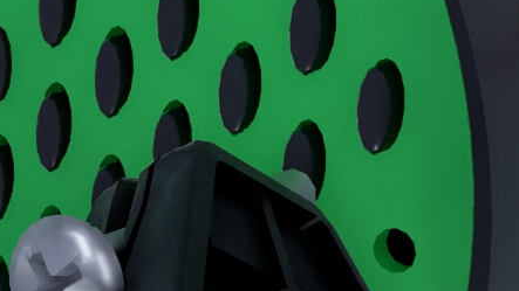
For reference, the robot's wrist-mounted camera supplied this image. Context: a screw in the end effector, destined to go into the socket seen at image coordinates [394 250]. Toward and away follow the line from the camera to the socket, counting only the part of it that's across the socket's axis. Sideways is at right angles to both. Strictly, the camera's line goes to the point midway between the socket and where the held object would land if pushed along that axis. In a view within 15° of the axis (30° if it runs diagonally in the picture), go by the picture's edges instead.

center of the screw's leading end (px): (293, 193)
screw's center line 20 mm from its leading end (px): (154, 248)
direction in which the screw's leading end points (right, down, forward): [0.49, -0.14, 0.86]
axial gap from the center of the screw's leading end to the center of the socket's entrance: 25.6 mm
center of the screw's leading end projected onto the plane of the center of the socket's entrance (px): (419, 149)
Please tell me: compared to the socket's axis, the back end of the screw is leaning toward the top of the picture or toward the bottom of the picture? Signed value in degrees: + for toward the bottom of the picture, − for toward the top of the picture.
1
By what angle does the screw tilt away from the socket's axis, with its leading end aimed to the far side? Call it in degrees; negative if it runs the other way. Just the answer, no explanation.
1
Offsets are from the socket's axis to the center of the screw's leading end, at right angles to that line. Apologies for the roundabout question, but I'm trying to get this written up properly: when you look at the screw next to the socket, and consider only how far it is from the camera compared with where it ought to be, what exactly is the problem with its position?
It's too close to the camera
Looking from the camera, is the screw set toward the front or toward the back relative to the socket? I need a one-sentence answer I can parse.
It is set toward the front.
